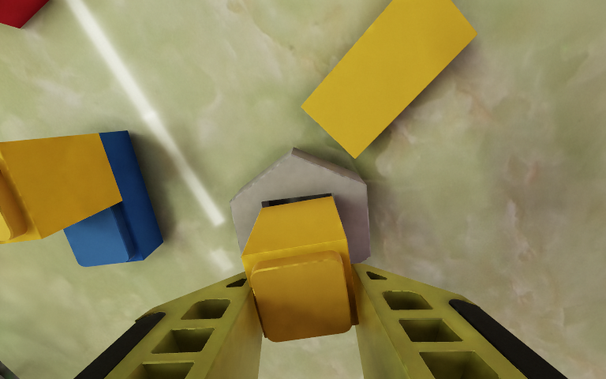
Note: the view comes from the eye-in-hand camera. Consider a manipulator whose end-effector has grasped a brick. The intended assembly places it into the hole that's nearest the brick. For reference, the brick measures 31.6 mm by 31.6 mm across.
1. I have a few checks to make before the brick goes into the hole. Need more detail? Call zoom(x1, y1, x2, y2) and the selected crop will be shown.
zoom(240, 170, 400, 330)
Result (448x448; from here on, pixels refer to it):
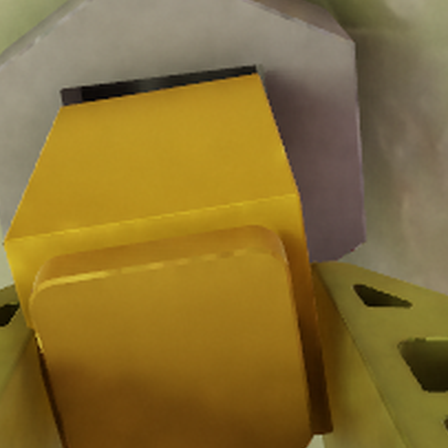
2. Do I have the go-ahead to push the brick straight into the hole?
Not yet. Twist the brick 3 degrees clockwise, as seen from its tail end. Then slide it straight in.
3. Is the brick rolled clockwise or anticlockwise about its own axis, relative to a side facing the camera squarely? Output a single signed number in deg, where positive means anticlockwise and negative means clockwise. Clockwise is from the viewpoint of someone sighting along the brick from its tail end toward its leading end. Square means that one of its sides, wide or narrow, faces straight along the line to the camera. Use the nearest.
10
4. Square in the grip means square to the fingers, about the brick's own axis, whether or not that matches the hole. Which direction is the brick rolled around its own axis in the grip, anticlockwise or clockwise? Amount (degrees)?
7 degrees anticlockwise
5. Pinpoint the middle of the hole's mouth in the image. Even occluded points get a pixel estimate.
(174, 169)
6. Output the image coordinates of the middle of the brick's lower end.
(176, 180)
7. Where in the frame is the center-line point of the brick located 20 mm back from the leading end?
(176, 249)
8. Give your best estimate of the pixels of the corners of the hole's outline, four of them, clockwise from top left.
(59, 89), (263, 64), (281, 245), (93, 266)
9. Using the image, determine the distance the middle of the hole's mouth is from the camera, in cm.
12.0 cm
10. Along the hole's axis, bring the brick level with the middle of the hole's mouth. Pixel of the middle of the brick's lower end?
(176, 171)
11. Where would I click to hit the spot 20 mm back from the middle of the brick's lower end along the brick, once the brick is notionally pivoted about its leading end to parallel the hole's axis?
(175, 247)
